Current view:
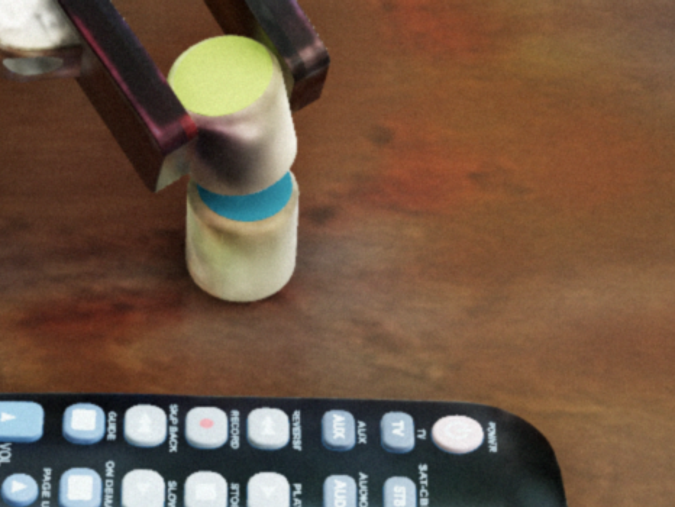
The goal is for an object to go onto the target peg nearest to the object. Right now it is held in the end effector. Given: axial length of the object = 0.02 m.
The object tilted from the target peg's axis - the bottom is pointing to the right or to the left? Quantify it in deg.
9.7° right
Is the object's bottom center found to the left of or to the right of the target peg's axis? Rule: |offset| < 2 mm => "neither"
neither
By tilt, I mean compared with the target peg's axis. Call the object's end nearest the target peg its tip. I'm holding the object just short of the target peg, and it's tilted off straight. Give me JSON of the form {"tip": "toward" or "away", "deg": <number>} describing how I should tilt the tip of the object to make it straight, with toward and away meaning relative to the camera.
{"tip": "toward", "deg": 1.8}
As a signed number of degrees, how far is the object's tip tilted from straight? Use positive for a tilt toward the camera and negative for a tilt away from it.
-1.8°
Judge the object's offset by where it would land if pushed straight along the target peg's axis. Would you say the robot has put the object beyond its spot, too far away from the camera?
Yes
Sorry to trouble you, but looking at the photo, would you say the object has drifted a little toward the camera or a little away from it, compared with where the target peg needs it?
away
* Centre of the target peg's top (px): (243,188)
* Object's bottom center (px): (241,153)
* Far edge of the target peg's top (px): (244,145)
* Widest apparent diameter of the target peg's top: 111 px
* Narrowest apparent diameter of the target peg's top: 84 px
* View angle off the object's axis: 40.1°
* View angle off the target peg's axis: 40.5°
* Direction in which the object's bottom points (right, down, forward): [0.14, 0.58, 0.80]
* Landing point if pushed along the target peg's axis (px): (240,180)
